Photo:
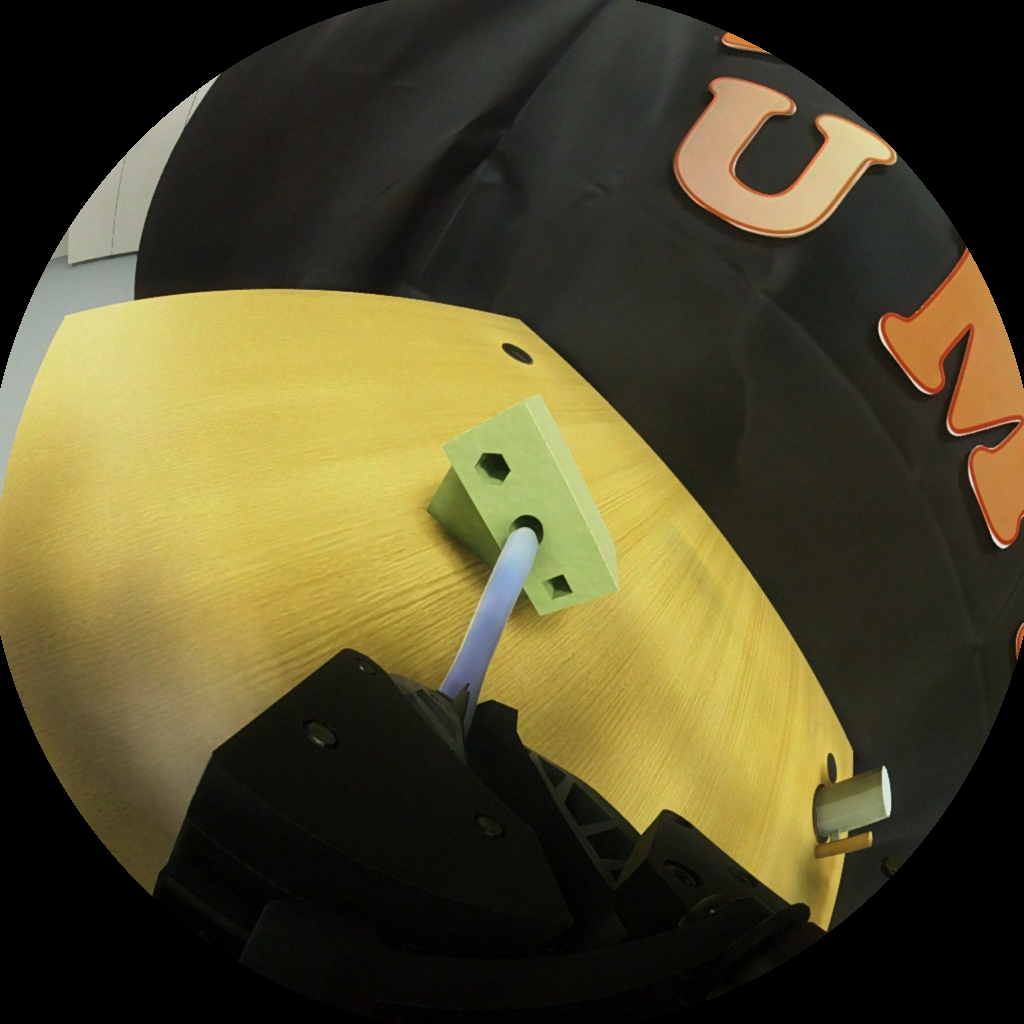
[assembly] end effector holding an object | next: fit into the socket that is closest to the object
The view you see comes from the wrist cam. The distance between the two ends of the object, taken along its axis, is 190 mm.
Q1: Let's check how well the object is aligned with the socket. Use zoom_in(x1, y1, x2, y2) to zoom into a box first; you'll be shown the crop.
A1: zoom_in(470, 490, 590, 610)
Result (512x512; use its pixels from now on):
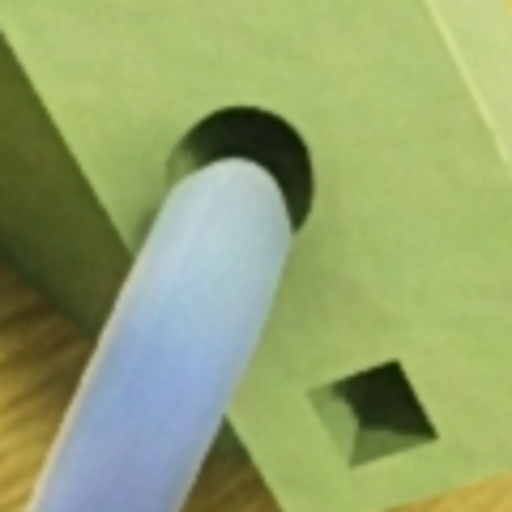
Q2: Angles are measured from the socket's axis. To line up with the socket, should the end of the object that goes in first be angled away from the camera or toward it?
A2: away
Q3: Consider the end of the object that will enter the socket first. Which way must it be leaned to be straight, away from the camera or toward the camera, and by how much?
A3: Away from the camera, 8°
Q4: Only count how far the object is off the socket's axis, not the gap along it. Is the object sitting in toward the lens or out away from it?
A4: out
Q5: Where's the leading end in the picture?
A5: [236, 202]
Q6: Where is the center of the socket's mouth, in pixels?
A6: [241, 177]
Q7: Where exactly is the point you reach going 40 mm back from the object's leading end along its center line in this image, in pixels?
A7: [138, 436]
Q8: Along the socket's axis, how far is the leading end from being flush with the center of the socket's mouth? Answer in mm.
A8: 1 mm
